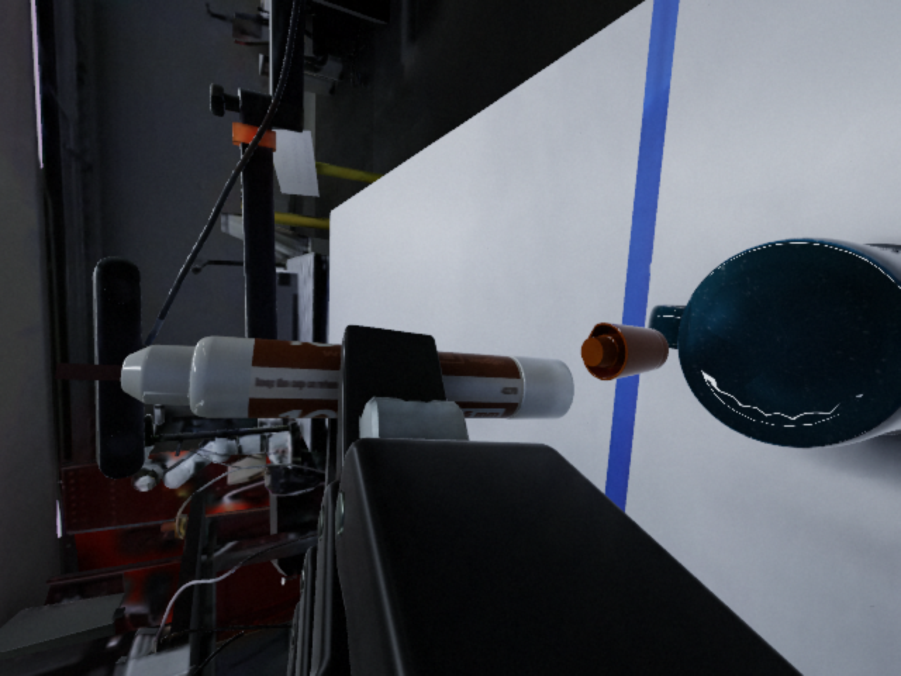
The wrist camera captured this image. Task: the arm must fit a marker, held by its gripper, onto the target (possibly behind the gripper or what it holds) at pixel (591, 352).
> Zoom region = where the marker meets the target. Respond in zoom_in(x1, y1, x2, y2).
zoom_in(430, 270, 620, 460)
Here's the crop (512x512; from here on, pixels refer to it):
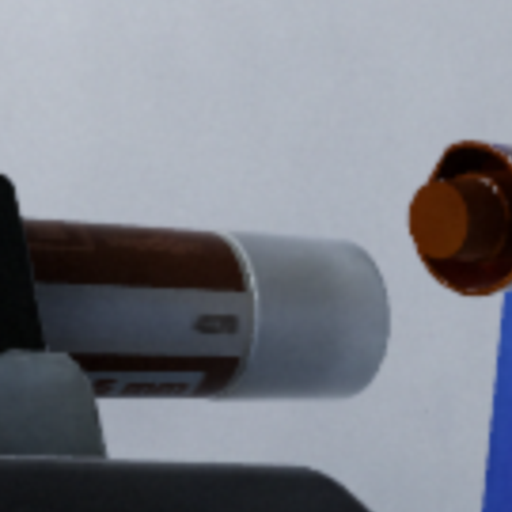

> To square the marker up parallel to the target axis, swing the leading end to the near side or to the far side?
Far side

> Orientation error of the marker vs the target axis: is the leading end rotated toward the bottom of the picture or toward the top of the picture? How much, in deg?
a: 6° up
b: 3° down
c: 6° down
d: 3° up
c

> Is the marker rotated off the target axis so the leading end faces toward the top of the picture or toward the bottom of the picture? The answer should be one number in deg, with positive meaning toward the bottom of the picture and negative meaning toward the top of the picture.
6

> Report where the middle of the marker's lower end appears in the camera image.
(337, 318)

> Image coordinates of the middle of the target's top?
(436, 219)

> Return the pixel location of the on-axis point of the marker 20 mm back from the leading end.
(179, 312)

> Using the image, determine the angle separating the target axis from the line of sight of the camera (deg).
43°

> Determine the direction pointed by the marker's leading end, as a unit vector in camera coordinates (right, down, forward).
[0.92, 0.08, 0.39]

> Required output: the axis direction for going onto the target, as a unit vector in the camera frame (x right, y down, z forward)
[0.88, -0.01, 0.47]

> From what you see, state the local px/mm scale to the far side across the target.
6.6

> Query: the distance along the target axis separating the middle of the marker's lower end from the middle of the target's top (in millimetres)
15.7 mm

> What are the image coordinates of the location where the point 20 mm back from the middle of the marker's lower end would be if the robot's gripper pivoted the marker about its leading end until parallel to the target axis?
(187, 332)

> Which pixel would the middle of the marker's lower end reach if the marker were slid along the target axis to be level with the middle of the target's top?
(440, 308)
